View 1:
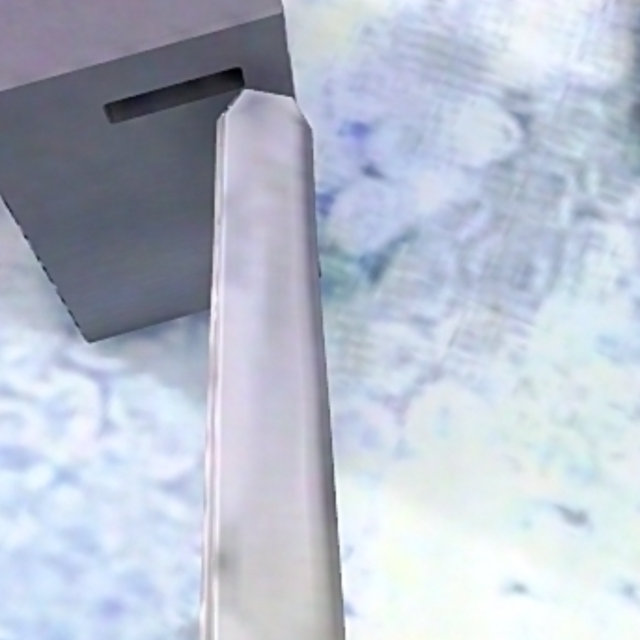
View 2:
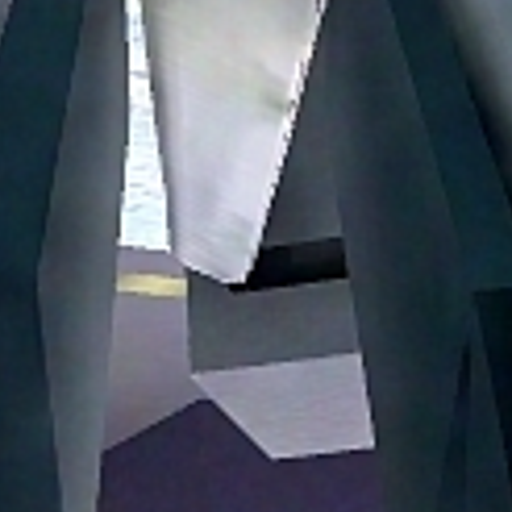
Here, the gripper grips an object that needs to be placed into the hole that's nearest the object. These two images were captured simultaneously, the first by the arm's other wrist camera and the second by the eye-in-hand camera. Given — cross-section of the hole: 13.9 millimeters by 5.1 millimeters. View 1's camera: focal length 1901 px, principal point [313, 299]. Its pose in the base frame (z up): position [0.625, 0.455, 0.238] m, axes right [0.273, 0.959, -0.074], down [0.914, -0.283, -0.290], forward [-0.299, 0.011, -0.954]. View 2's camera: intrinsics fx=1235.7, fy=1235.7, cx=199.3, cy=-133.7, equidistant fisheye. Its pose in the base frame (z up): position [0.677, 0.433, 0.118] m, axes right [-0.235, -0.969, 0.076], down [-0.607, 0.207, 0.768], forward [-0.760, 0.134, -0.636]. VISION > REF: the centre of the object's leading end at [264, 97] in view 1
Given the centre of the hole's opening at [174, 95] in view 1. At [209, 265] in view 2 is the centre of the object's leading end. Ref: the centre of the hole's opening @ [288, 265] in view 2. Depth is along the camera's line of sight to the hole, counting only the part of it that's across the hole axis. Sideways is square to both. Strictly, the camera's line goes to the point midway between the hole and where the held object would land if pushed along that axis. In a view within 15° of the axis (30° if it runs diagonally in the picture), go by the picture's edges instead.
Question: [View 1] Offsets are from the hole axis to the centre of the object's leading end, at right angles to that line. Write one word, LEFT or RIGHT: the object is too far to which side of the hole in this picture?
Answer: RIGHT

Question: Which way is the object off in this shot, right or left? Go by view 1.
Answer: It's off to the right.

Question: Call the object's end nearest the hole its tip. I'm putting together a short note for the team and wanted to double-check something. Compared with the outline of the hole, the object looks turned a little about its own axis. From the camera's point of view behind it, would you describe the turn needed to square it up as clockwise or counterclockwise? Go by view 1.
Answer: Counterclockwise

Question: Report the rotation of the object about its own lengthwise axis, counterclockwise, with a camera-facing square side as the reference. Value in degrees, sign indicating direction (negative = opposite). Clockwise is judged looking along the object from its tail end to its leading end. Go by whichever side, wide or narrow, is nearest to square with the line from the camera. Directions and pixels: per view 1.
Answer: -25

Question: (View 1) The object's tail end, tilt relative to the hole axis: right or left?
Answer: Left

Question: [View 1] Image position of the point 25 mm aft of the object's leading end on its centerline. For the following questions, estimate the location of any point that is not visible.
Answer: [268, 342]

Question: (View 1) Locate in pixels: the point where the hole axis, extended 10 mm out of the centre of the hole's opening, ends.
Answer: [200, 187]

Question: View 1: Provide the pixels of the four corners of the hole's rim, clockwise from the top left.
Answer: [101, 104], [241, 65], [245, 87], [109, 125]

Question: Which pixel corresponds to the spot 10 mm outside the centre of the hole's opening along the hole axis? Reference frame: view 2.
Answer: [271, 233]

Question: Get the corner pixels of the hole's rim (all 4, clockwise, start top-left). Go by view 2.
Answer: [225, 253], [347, 235], [352, 277], [228, 294]

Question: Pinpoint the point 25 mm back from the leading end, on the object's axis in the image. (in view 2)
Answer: [215, 174]

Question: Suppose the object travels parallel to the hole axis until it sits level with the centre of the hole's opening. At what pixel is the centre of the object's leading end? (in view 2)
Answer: [215, 272]

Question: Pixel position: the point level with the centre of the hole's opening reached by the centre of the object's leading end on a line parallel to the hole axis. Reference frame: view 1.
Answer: [257, 74]

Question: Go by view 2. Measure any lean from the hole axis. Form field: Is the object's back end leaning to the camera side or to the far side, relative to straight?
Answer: The back end leans 7° to the camera side.
